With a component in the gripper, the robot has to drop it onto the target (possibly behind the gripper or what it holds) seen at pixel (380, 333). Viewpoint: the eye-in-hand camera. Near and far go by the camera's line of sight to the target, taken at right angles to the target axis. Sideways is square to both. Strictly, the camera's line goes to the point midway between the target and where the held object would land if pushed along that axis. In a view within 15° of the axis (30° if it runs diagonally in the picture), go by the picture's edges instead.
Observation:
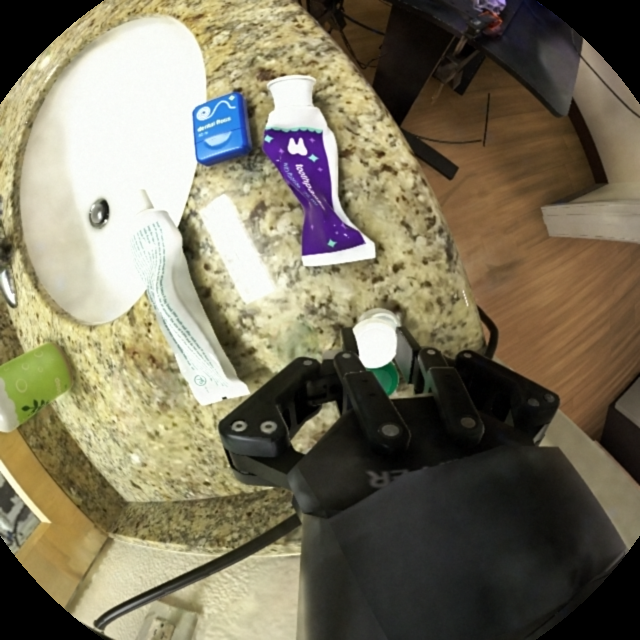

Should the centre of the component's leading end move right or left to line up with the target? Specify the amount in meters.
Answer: Right, 0.007 m
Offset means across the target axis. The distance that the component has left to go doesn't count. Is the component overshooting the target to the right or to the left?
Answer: left
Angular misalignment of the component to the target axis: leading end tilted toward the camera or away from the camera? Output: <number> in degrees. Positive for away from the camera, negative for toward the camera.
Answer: -3
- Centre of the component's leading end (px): [372, 341]
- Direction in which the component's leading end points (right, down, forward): [0.02, -0.31, 0.95]
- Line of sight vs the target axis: 21°
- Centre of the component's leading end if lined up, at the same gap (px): [382, 337]
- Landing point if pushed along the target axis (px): [371, 337]
